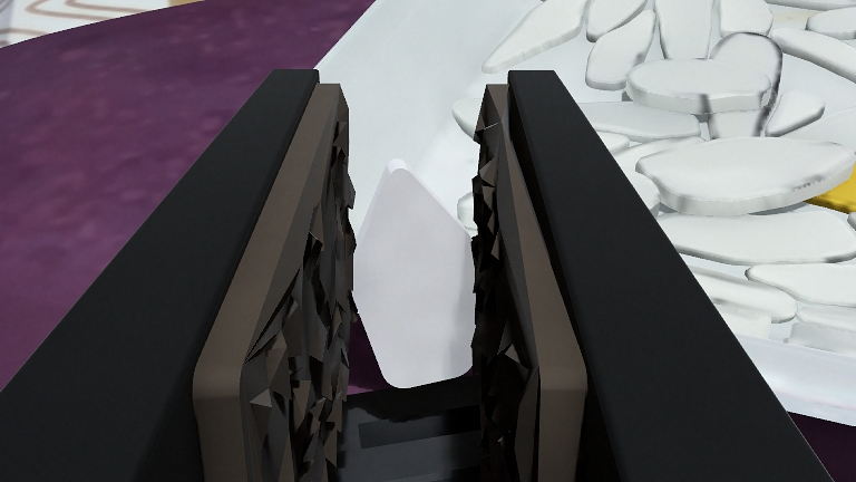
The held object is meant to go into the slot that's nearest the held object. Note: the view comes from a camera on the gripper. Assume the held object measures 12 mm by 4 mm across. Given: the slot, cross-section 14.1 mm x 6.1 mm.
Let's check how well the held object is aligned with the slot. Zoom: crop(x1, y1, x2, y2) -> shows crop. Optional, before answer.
crop(130, 2, 610, 482)
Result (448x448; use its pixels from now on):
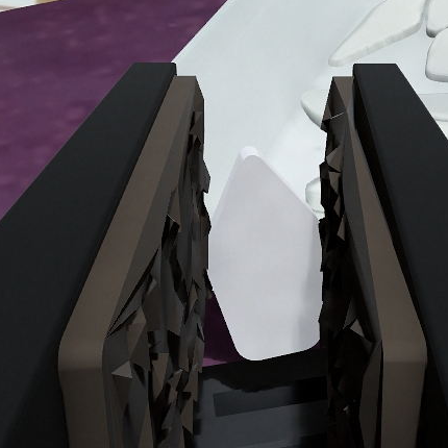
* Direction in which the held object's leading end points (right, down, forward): [0.12, 0.94, 0.31]
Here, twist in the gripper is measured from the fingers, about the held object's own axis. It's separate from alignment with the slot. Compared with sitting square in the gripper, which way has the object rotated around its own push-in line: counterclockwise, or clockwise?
It has rotated counterclockwise, by 8 degrees.
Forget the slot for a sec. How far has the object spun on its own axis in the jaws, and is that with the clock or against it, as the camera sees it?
8 degrees against the clock
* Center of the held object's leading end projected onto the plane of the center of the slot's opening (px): [284, 392]
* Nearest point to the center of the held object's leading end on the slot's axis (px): [274, 350]
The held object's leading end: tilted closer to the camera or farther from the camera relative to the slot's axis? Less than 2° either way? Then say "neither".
Farther
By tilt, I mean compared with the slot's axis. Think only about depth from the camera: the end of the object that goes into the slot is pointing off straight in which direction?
Away from the camera
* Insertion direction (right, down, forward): [0.12, 0.97, 0.21]
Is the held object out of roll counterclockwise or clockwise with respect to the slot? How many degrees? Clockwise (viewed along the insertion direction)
0°
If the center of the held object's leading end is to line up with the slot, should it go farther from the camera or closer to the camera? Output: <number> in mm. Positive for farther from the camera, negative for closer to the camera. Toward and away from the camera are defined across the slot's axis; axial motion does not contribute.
0
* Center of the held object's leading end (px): [278, 348]
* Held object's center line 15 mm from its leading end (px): [260, 212]
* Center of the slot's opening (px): [280, 394]
